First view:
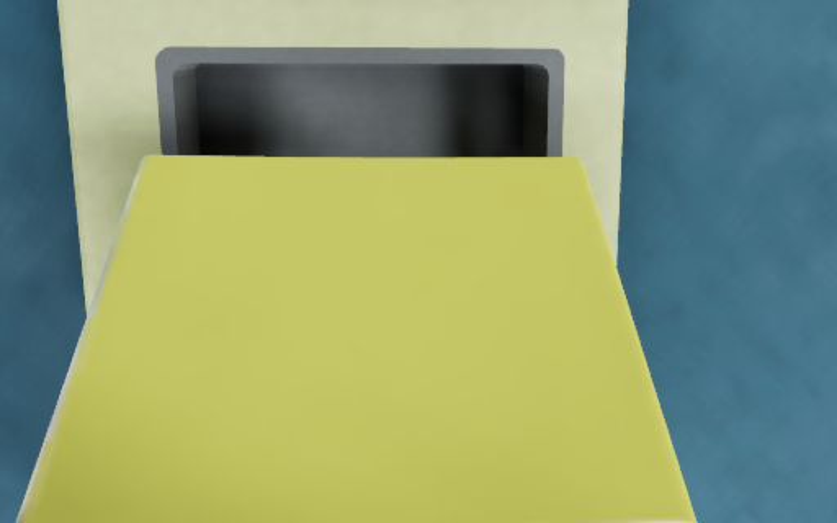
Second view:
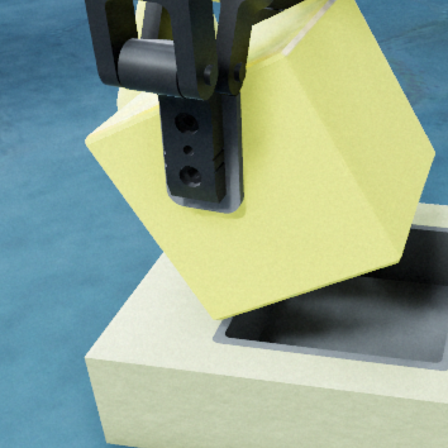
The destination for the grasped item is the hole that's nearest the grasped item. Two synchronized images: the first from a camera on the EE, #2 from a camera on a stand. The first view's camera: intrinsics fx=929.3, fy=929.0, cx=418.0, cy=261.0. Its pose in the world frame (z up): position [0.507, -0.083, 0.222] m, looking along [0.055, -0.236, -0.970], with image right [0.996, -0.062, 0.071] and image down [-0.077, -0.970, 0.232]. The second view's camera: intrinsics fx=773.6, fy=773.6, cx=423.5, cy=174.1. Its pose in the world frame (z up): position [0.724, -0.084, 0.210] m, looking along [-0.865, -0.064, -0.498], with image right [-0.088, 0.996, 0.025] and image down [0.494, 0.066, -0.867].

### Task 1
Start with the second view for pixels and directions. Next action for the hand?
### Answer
Swing the grasped item's back end 26.4° right and 8.7° towards the camera, pivoting on its leading end. Move the grasped item 7.2 mm right and 2.6 mm towards the camera. Then guide it straight in.
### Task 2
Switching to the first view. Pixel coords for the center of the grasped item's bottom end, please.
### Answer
[365, 306]
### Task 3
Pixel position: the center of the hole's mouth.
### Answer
[366, 244]
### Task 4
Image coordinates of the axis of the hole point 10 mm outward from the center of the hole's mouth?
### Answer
[367, 255]
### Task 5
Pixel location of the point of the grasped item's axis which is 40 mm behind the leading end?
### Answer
[366, 489]
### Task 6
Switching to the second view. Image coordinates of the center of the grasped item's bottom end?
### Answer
[333, 233]
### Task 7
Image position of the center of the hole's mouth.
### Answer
[356, 280]
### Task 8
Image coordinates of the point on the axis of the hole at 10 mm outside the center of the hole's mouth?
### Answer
[355, 257]
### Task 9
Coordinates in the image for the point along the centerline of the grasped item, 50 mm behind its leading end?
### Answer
[259, 110]
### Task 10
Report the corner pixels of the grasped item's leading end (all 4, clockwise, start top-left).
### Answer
[282, 212], [437, 155], [404, 263], [214, 324]
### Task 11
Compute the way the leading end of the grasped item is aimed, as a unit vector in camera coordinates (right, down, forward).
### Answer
[0.43, 0.82, 0.37]
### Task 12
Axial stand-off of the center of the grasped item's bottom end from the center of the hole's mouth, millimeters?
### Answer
18.7 mm
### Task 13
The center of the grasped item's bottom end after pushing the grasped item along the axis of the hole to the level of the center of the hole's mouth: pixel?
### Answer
[335, 276]
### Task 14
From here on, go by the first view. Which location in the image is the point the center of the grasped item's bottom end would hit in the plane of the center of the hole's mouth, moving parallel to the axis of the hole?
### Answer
[363, 280]
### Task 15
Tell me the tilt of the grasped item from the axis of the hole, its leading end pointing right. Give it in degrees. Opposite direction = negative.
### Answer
1.0
